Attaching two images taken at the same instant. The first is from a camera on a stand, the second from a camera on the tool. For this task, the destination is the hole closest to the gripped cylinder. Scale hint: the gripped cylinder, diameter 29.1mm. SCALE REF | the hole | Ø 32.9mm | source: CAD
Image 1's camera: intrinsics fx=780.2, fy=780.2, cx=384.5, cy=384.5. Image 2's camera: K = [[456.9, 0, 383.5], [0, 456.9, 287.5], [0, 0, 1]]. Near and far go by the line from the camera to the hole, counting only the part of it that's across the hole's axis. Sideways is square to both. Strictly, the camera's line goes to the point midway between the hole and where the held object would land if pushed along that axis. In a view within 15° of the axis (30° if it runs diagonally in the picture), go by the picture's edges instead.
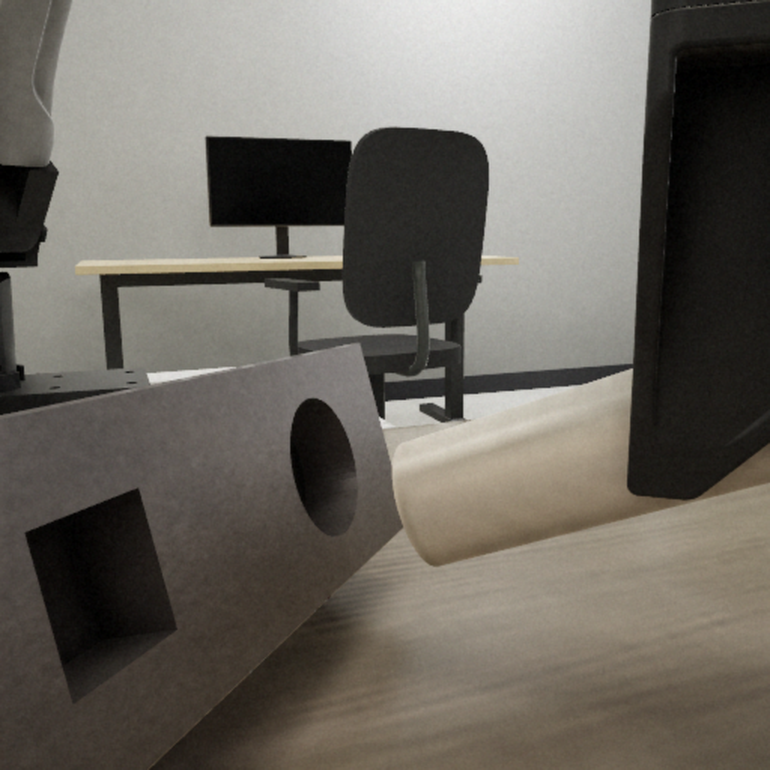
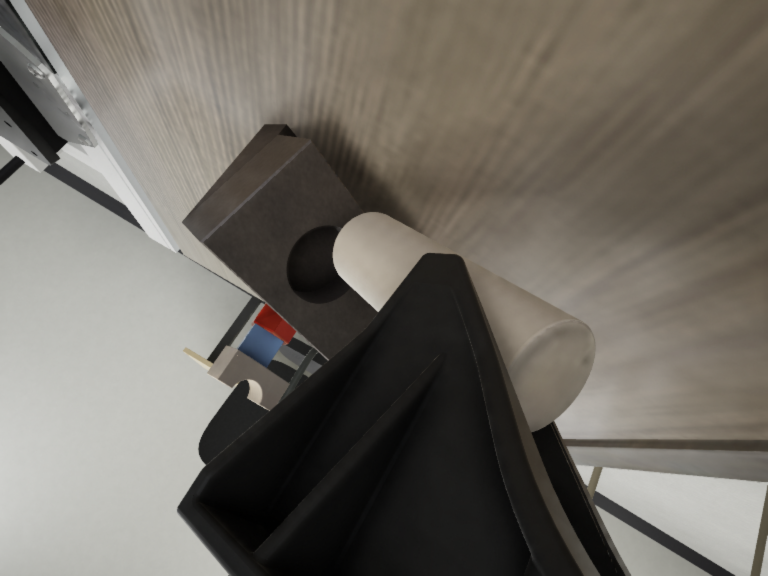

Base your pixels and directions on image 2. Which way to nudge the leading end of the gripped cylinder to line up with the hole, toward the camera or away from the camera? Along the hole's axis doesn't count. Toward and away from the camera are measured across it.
Toward

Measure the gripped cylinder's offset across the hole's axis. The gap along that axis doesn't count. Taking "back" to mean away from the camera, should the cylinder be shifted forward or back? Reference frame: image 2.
forward

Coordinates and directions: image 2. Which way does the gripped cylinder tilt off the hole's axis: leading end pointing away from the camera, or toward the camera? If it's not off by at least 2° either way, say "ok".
ok

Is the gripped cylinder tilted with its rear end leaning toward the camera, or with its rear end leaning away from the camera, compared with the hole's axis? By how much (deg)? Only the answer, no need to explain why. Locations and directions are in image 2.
Toward, 1°

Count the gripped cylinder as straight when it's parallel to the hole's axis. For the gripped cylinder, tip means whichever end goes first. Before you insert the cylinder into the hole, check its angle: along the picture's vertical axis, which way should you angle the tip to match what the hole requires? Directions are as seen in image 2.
Down

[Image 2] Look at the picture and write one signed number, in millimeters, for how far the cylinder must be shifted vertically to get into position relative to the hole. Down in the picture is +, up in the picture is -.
+13 mm
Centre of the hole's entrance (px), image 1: (326, 466)
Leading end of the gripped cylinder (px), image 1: (421, 503)
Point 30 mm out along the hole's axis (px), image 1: (445, 441)
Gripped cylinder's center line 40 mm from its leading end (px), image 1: (591, 454)
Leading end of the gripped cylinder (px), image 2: (368, 250)
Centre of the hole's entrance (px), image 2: (325, 265)
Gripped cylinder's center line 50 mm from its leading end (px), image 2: (446, 305)
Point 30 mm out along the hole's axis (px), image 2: (361, 288)
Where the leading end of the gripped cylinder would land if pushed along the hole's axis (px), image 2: (344, 238)
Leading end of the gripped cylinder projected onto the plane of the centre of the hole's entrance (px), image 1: (345, 517)
